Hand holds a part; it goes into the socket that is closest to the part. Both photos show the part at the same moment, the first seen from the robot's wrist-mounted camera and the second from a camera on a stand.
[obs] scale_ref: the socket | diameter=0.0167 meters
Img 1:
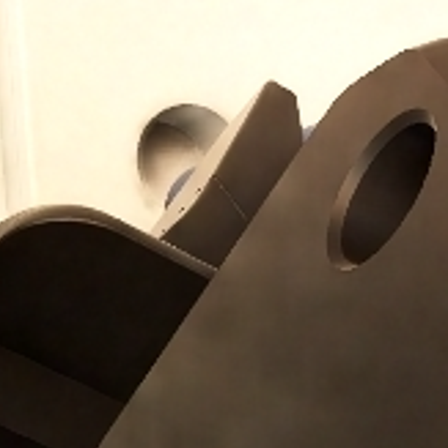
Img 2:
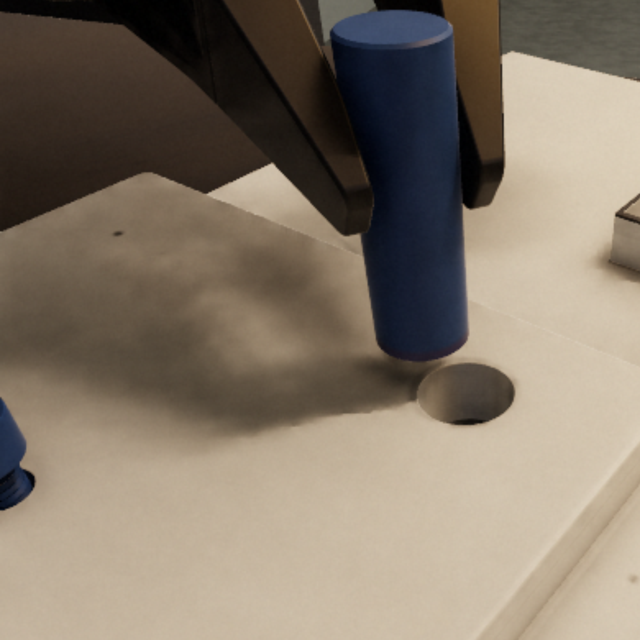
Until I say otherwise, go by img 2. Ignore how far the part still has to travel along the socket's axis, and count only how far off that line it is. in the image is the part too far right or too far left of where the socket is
too far left

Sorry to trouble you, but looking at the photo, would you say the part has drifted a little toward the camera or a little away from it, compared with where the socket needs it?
away

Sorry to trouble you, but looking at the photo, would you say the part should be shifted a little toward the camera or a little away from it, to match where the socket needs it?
toward
